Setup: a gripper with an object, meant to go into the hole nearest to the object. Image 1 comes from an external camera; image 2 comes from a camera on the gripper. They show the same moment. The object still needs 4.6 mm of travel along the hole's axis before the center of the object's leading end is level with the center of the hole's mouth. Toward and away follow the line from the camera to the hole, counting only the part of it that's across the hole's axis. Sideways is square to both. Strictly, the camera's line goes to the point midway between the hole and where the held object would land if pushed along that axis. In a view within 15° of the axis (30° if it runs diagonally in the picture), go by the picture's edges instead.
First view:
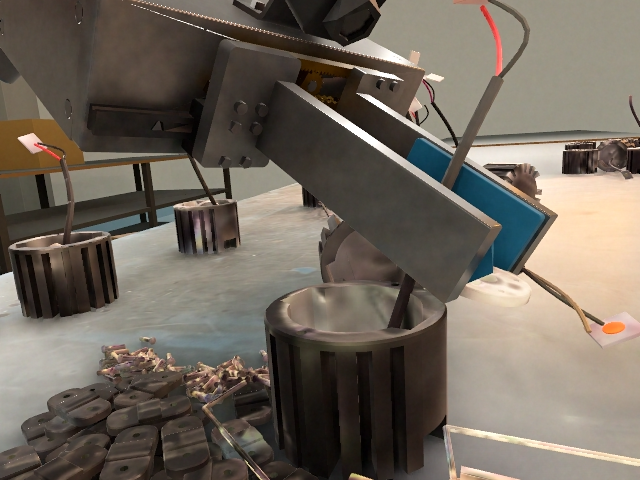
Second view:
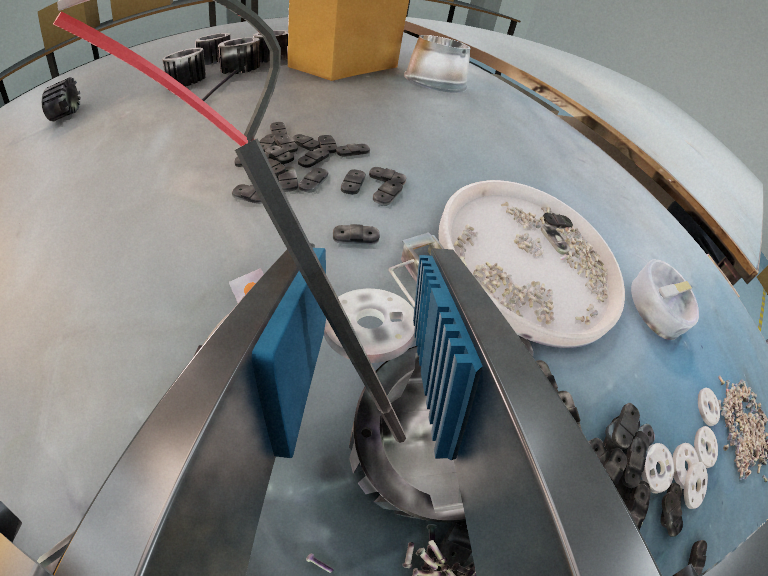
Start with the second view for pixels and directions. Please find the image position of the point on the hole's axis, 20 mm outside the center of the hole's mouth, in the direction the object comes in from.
x=481, y=404
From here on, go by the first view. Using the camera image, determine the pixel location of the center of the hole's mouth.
x=354, y=305
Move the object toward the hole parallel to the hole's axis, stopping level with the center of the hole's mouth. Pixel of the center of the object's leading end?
x=480, y=301
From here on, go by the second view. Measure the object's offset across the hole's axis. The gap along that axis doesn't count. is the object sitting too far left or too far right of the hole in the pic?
too far left
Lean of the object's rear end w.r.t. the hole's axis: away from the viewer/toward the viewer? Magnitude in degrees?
Away, 10°
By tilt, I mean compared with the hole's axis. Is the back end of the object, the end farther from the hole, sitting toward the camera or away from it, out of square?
Away from it
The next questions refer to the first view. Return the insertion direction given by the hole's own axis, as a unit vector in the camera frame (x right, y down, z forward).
[0.06, 0.98, 0.21]
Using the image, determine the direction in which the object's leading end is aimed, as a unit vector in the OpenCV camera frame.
[-0.17, 0.94, 0.31]
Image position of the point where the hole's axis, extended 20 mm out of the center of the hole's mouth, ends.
x=350, y=236
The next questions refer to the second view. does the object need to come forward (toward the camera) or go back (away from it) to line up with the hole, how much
forward, 12.8 mm
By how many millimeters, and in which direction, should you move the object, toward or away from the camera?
12.8 mm toward the camera
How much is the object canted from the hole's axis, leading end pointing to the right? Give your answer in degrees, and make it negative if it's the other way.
11
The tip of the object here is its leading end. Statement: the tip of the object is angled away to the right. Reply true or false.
true
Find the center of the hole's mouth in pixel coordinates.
x=451, y=426
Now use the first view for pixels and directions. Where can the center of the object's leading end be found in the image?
x=480, y=285
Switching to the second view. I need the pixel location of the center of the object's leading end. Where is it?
x=369, y=325
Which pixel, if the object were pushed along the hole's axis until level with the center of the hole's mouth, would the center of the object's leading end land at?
x=368, y=333
